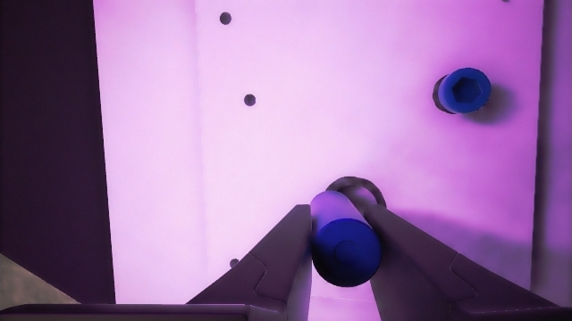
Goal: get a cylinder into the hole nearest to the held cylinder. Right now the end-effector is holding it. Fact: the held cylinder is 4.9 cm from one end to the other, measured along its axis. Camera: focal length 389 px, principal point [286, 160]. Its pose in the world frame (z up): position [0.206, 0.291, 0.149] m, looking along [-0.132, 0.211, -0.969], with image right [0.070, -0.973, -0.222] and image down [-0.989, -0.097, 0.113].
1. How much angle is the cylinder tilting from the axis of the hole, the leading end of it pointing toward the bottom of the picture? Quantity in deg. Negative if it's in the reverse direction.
4

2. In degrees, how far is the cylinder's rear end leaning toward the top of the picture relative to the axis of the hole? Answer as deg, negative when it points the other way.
4

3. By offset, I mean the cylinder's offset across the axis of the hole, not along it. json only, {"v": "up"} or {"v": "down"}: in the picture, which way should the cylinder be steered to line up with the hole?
{"v": "up"}

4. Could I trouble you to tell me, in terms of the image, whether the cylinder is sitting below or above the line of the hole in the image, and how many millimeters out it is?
Below, 1.3 mm

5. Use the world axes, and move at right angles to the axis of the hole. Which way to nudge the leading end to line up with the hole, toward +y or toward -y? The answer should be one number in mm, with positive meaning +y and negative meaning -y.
-7.5

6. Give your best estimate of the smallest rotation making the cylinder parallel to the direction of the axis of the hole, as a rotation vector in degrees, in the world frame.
[-10, -5, 0]

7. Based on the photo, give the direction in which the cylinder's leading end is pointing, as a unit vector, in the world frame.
[-0.08, 0.18, -0.98]

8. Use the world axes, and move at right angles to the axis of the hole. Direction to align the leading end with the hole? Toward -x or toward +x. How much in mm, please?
1.9 mm +x

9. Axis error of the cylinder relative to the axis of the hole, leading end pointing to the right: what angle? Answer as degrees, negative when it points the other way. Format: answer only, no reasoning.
-10

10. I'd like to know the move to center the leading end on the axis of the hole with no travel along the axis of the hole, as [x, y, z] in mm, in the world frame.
[1.9, -7.5, 0.0]

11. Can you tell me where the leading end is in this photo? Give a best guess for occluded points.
[330, 212]

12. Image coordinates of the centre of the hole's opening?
[353, 208]

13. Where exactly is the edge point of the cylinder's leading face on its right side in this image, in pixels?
[353, 213]

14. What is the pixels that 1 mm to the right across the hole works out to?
2.9

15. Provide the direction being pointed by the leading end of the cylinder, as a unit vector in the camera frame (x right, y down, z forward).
[0.04, -0.05, 1.00]

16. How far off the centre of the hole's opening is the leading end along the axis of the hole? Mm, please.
Hard to tell from nearly end-on: probably 0 to 10 mm. A look from the side would settle it.

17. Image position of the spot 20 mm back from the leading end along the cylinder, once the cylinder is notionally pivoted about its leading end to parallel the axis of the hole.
[323, 228]

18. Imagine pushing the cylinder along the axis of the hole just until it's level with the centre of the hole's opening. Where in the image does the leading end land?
[331, 211]
